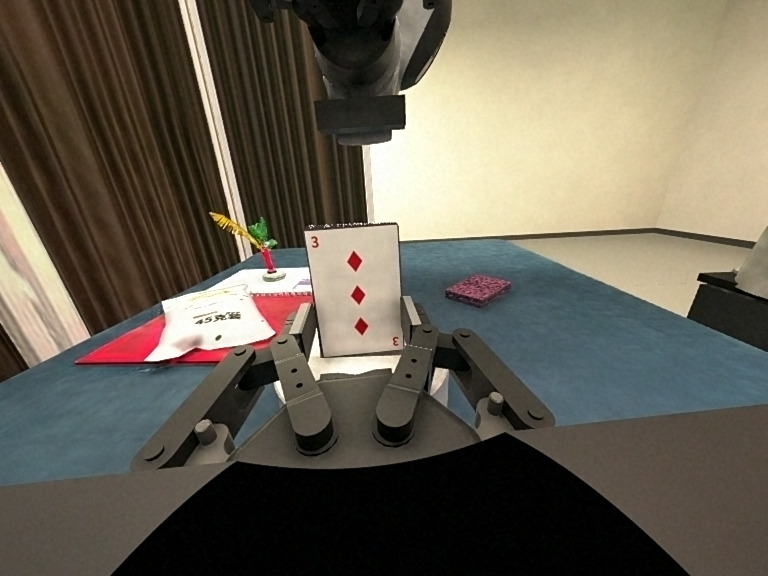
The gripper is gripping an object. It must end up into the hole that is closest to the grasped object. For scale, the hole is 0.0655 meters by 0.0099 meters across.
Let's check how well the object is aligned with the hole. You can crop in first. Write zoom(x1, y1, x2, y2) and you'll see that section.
zoom(240, 220, 450, 430)
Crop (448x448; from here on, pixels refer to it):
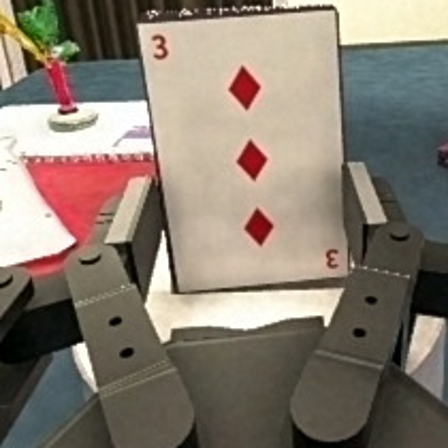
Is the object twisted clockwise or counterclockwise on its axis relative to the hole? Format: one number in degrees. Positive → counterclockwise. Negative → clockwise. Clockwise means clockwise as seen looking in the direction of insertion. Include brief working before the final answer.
Across its lower end, its midline runs from (175, 289) to (347, 274)
Matched to the hole, that would run from (177, 284) to (348, 278)
So it's rolled about 5° counterclockwise
Final answer: +5
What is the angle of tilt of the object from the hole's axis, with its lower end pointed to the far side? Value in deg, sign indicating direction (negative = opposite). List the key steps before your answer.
Lower end at (262, 281)
50 mm back along its center line: (250, 142)
If it were straight, that would be at (248, 145)
The difference has a component of 3.5 px to the far side
At about 1.11 px/mm, that's 3.5 / 1.11 = 3.2 mm
Its top leans asin(3.2 / 50) = 4° that way, so its lower end points to the near side
Final answer: -4
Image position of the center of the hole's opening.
(262, 282)
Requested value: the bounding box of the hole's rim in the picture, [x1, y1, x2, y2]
[169, 271, 358, 294]
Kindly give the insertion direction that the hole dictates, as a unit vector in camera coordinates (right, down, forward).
[0.05, 0.93, 0.36]
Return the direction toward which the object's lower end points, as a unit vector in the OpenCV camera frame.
[0.05, 0.95, 0.29]
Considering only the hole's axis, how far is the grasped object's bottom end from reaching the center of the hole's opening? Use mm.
0.5 mm
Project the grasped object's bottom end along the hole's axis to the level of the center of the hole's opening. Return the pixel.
(262, 283)
